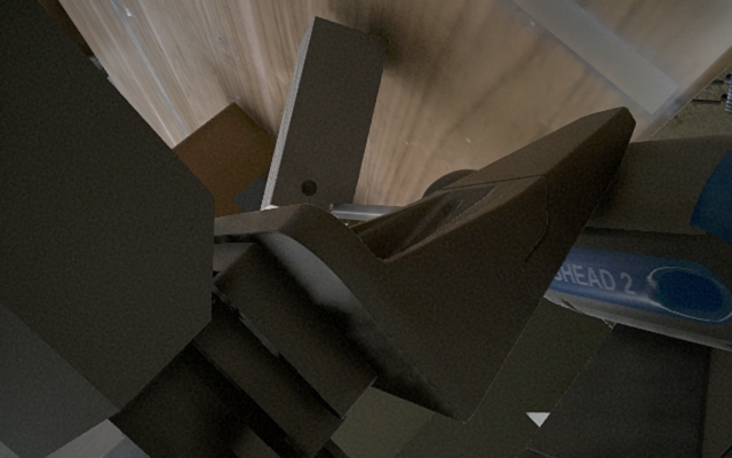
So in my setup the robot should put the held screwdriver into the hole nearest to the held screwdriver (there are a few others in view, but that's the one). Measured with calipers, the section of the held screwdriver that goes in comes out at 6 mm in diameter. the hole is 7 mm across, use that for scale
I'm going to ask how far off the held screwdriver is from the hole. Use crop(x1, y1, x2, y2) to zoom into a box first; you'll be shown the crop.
crop(250, 150, 370, 270)
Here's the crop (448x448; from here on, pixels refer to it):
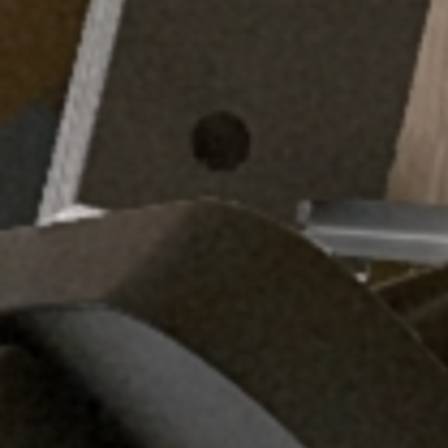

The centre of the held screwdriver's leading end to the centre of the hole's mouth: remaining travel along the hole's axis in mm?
Unclear from nearly end-on: probably 0 to 24 mm. A side view would help.
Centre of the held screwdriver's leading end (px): (299, 223)

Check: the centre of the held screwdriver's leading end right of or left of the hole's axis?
Right

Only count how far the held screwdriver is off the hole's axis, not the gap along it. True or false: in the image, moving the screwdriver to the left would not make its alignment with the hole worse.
True

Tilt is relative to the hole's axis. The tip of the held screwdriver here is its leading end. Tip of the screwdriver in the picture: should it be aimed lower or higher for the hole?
lower

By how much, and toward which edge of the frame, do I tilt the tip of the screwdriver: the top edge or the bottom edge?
5° toward the bottom edge
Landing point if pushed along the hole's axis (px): (289, 226)

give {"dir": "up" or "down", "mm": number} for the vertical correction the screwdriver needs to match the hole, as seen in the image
{"dir": "up", "mm": 9.5}

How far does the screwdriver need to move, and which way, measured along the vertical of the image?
9.5 mm toward the top
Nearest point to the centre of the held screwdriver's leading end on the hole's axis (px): (229, 137)
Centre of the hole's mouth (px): (220, 141)
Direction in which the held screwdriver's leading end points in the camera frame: [-0.38, -0.05, 0.92]

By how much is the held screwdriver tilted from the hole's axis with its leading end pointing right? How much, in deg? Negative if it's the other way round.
-7
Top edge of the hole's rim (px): (221, 110)
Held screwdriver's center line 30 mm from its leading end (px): (396, 231)
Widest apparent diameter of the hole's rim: 62 px
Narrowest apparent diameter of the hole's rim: 60 px
